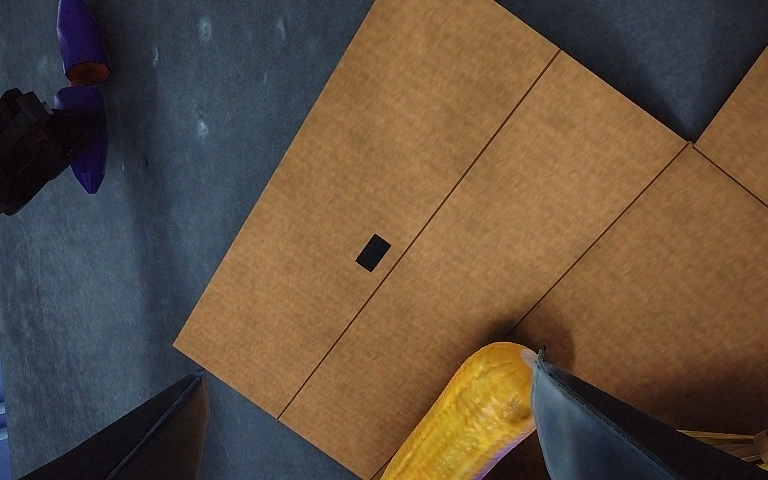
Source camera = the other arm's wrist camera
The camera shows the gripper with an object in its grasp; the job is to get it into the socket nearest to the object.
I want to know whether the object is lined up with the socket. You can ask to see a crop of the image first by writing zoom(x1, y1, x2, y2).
zoom(30, 40, 130, 140)
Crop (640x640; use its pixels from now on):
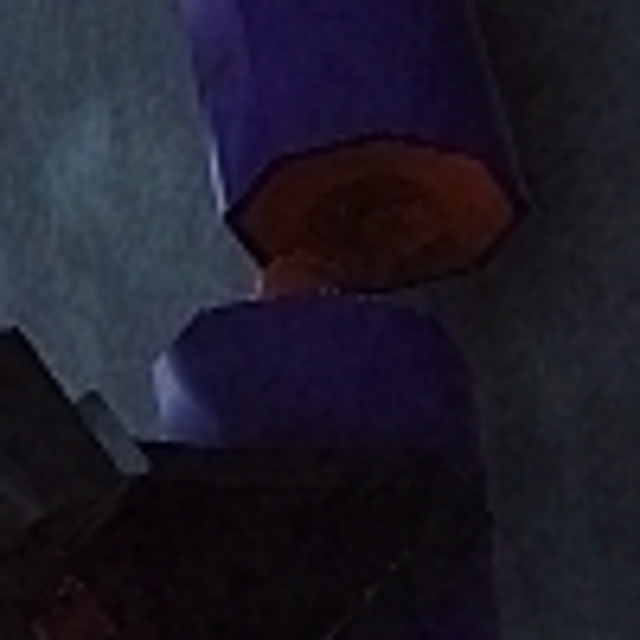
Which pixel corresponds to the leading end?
(301, 261)
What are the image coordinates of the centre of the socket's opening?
(379, 215)
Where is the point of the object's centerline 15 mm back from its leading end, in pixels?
(315, 365)
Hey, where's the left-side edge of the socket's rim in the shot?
(308, 223)
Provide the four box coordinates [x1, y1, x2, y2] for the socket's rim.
[309, 177, 449, 252]
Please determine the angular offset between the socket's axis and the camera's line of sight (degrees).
56°
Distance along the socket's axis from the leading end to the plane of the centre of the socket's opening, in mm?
3.3 mm
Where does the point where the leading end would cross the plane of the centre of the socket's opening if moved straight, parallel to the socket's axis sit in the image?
(295, 239)
